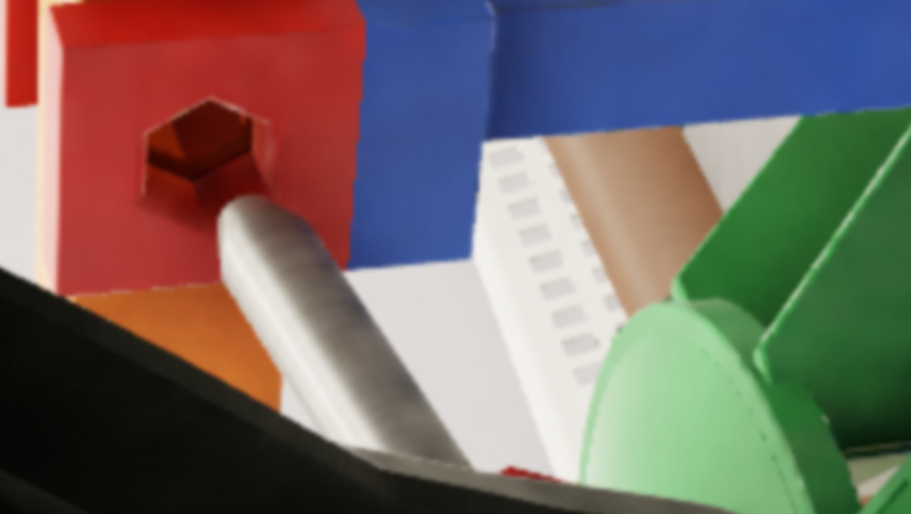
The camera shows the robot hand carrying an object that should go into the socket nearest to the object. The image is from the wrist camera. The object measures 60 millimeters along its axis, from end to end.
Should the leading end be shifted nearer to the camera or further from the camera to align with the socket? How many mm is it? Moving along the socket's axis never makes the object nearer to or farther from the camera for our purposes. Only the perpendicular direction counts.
nearer, 2.1 mm
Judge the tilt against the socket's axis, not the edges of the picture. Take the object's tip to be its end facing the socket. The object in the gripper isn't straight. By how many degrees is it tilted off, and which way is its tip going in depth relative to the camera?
5°, tip toward the camera
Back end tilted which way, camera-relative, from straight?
Away from the camera.
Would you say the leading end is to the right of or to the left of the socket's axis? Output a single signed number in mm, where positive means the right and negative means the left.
+1.0
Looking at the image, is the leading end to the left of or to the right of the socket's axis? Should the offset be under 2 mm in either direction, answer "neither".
neither
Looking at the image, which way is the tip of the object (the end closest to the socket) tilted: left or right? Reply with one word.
left
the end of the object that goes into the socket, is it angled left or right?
left
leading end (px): (243, 215)
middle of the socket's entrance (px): (208, 166)
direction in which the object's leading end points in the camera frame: [-0.42, -0.55, 0.72]
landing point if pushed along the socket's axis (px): (232, 186)
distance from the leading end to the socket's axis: 2.3 mm
